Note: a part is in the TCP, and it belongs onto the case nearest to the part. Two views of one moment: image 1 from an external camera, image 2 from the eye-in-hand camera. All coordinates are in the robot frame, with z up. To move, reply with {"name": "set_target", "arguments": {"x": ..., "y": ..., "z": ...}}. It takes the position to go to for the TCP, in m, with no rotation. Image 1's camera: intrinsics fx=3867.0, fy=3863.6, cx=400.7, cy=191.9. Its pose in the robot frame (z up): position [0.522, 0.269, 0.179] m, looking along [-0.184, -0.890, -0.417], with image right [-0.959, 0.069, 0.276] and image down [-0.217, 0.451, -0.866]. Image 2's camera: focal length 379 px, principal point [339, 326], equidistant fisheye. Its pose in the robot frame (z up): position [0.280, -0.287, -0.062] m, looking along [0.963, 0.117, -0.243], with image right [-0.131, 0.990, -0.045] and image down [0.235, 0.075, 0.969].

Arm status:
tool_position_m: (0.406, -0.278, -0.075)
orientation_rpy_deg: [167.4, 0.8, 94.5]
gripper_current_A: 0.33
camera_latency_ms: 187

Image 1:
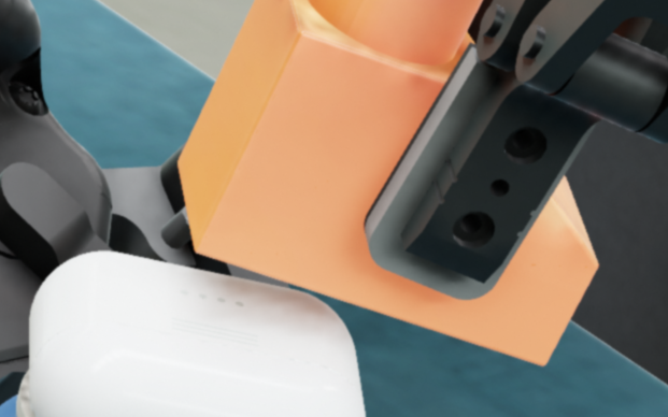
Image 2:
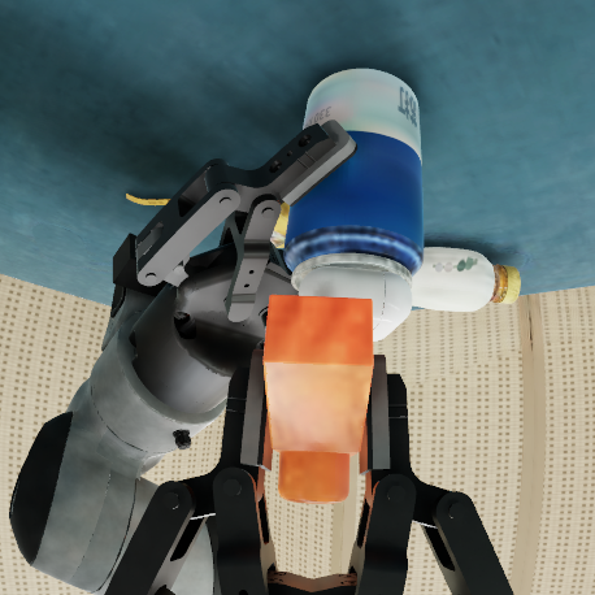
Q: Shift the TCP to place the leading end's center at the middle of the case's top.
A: {"name": "set_target", "arguments": {"x": 0.429, "y": -0.264, "z": -0.082}}

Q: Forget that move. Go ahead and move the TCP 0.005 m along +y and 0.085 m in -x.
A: {"name": "set_target", "arguments": {"x": 0.321, "y": -0.273, "z": -0.075}}
